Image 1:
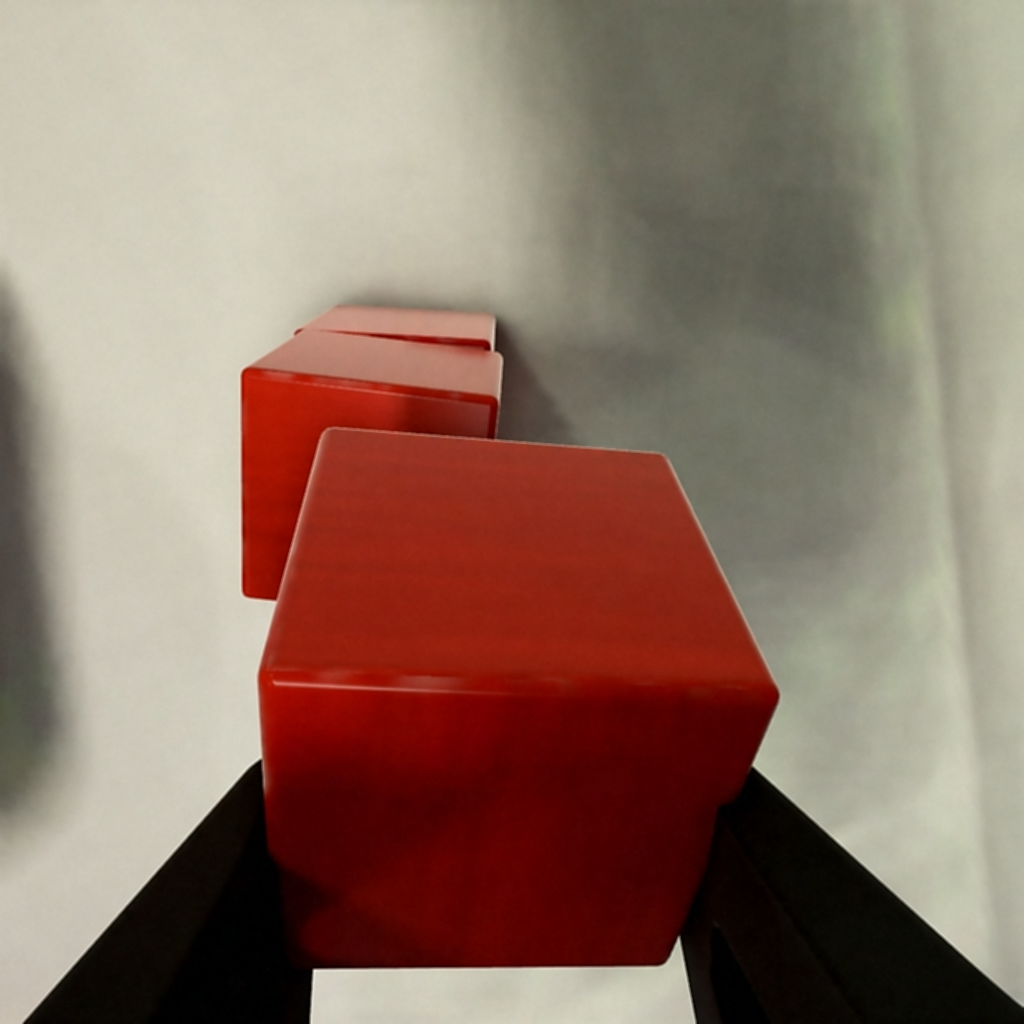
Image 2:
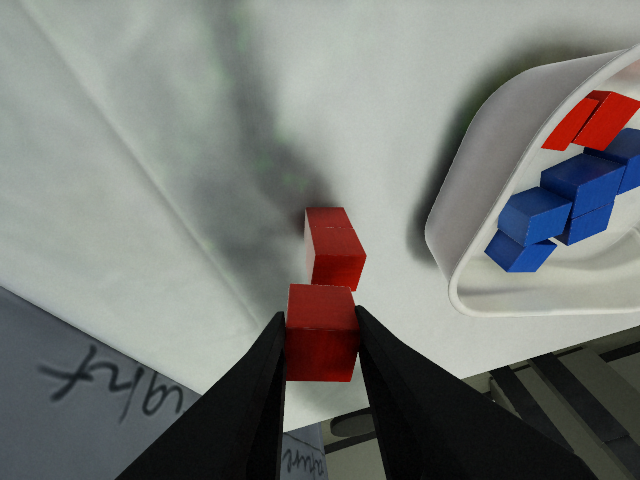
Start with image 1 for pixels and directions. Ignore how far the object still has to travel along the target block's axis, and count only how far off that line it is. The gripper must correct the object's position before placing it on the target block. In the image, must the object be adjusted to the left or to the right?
To the left

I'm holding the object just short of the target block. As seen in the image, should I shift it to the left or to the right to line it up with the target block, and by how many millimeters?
To the left, 14.9 mm

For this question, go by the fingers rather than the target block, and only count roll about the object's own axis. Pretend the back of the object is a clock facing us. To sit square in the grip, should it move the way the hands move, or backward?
It should move backward, 9°.

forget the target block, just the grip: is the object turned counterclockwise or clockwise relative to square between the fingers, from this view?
clockwise

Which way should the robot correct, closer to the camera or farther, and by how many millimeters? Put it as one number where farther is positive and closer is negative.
+5.8 mm

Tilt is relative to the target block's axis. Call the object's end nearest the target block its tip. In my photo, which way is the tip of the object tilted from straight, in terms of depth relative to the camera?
Toward the camera

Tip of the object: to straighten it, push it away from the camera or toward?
Away

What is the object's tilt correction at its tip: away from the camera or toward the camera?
The tip needs 10° away from the camera.

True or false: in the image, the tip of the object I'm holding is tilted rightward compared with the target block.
False

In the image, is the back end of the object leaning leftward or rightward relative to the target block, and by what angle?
Rightward, 8°

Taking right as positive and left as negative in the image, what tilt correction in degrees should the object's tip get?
8°
